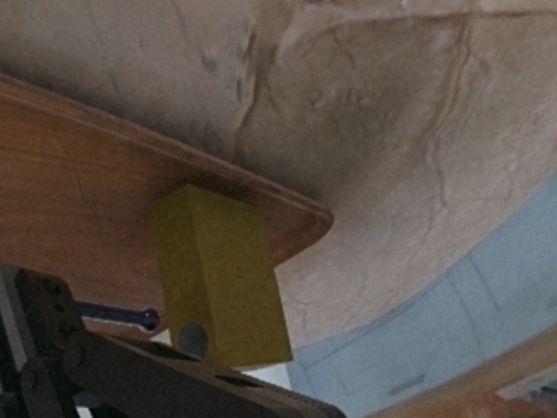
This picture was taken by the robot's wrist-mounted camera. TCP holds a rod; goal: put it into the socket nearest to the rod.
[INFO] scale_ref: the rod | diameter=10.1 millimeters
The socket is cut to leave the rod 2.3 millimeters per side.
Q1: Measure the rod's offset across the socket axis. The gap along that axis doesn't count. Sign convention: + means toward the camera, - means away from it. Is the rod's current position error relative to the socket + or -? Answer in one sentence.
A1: The error is -.
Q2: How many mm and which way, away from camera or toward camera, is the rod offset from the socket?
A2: 10 mm away from the camera.
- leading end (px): [155, 320]
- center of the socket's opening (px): [192, 342]
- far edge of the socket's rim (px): [179, 342]
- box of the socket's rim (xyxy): [179, 324, 207, 360]
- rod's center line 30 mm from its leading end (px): [98, 311]
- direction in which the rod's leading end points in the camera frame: [0.67, 0.22, 0.71]
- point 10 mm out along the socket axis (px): [176, 342]
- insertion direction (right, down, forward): [0.69, 0.14, 0.71]
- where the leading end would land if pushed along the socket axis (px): [174, 321]
